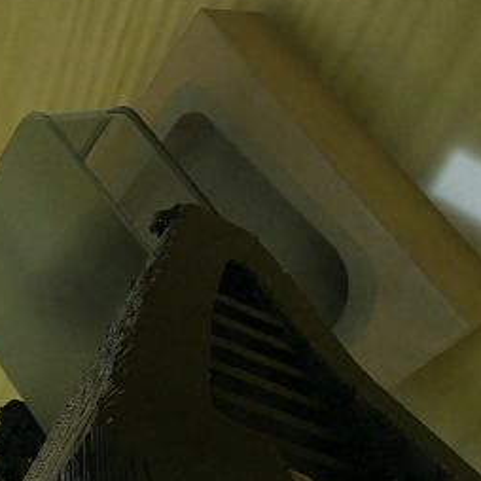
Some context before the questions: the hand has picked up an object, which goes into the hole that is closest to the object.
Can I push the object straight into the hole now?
Not yet. Move the object 7.7 mm to the far side. Then slide it straight in.

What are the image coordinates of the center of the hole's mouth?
(210, 266)

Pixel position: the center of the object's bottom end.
(146, 287)

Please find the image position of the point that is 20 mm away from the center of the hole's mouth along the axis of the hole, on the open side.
(157, 284)

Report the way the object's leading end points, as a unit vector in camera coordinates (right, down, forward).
[0.64, -0.26, 0.72]

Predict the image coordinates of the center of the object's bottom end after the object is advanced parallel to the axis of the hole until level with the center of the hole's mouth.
(234, 257)

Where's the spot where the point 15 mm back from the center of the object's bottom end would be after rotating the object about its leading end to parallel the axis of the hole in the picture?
(95, 304)
